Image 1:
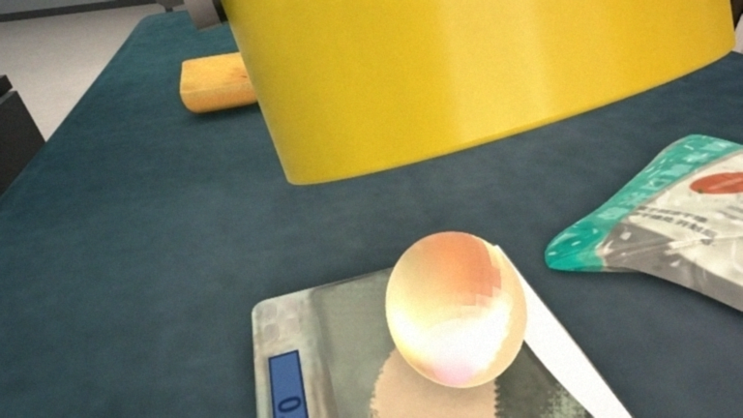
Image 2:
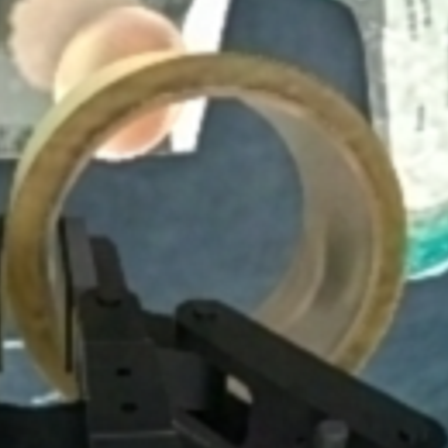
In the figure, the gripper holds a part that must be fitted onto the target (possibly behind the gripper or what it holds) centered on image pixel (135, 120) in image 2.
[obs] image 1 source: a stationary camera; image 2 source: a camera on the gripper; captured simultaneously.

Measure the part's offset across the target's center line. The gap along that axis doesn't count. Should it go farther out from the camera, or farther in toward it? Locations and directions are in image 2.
Farther in toward the camera, 3.5 mm.
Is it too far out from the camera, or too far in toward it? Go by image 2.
Too far out from the camera, 3.5 mm.
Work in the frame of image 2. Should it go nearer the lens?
Yes
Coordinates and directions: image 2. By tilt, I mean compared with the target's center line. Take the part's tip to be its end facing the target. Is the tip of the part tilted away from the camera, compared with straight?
Yes
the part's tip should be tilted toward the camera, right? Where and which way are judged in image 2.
yes
